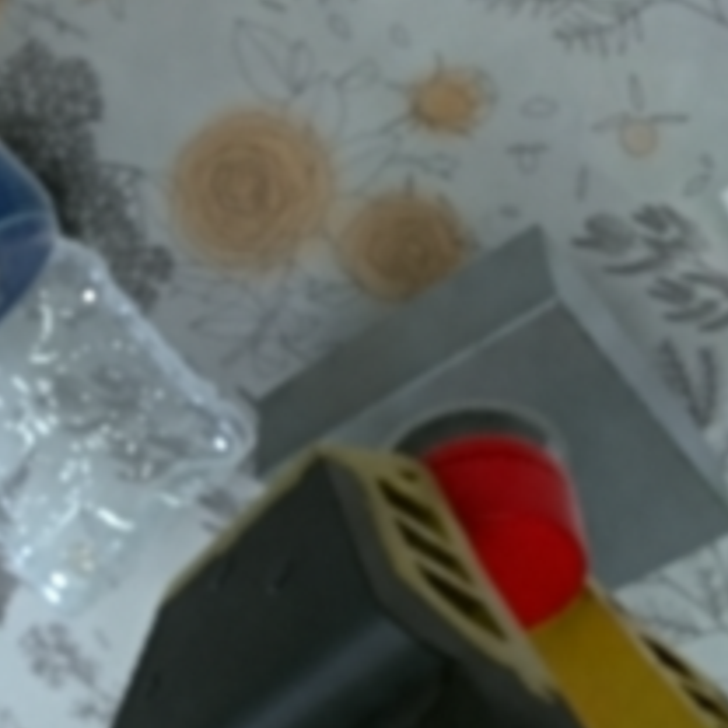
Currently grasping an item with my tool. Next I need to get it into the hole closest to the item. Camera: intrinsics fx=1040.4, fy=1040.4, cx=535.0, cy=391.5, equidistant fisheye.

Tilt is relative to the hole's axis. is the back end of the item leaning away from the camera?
no
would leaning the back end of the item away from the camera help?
yes
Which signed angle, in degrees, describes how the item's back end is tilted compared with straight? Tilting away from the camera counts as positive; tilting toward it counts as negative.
-4°
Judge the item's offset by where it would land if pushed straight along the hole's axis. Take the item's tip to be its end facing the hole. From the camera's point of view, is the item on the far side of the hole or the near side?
The near side
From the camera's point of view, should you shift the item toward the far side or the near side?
The far side
